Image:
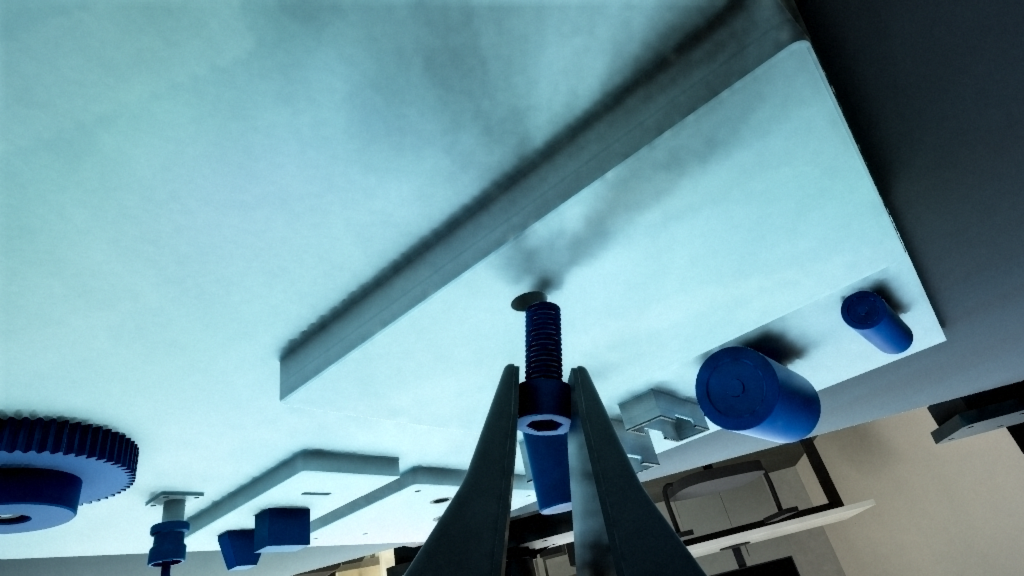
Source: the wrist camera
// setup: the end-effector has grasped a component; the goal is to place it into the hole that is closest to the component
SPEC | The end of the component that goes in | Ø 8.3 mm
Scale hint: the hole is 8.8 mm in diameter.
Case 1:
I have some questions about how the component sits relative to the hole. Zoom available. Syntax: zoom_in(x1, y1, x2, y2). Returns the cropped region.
zoom_in(440, 210, 680, 450)
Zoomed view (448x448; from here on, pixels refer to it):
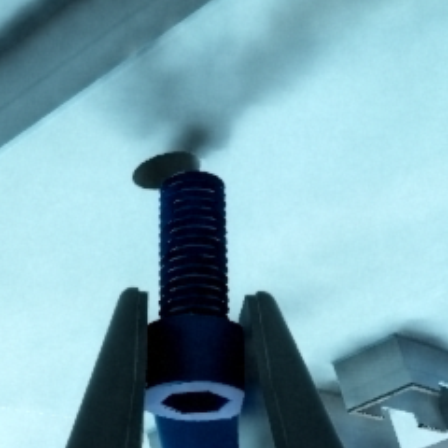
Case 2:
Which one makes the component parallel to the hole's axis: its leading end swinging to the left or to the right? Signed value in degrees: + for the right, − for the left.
-13
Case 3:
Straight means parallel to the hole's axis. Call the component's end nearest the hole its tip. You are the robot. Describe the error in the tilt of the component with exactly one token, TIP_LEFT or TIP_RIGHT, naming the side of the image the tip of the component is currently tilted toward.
TIP_RIGHT
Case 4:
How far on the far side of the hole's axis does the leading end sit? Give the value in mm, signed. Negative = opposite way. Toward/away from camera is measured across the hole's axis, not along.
-2.3
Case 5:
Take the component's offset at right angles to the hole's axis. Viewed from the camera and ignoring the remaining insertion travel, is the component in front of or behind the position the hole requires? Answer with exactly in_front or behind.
in_front
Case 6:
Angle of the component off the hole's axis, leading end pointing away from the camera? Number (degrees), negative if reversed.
4
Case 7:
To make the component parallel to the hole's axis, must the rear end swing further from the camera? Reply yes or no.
yes
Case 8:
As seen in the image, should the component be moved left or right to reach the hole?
Left
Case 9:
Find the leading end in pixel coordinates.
(192, 185)
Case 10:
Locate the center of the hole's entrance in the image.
(167, 171)
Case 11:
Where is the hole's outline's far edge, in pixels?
(171, 187)
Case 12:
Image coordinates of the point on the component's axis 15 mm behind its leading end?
(192, 293)
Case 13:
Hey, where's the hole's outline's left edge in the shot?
(133, 180)
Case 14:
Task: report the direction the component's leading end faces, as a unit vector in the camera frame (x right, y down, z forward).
[0.03, -0.83, 0.55]
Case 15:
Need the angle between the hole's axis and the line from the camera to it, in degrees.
61
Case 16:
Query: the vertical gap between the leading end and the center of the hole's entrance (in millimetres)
4.2
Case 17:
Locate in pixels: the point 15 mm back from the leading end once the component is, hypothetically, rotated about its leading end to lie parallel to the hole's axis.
(221, 293)
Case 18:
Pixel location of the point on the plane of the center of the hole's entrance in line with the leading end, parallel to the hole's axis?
(184, 157)
